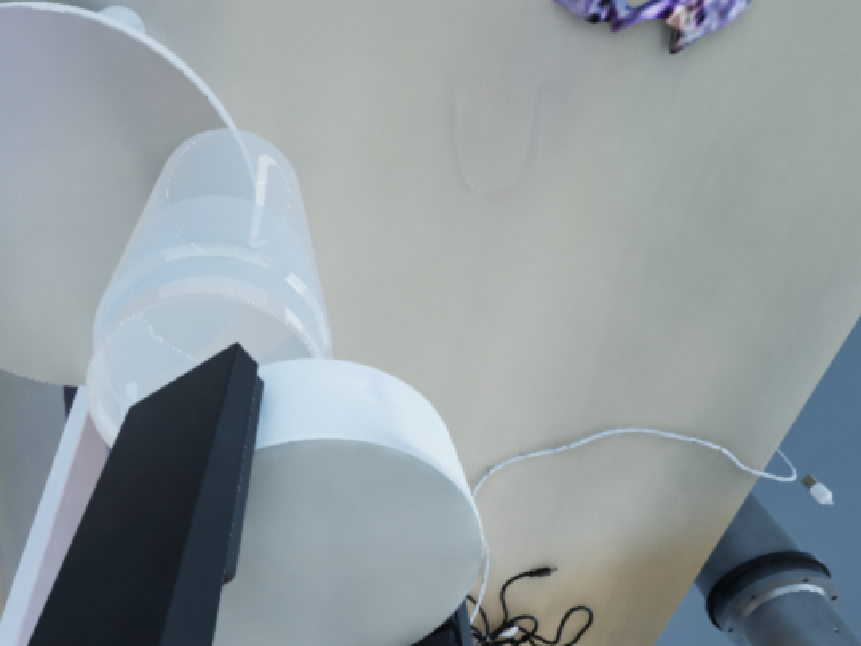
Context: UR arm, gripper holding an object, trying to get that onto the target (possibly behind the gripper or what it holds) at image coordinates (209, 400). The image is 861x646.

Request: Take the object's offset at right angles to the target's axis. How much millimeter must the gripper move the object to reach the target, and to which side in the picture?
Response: 24.7 mm to the left
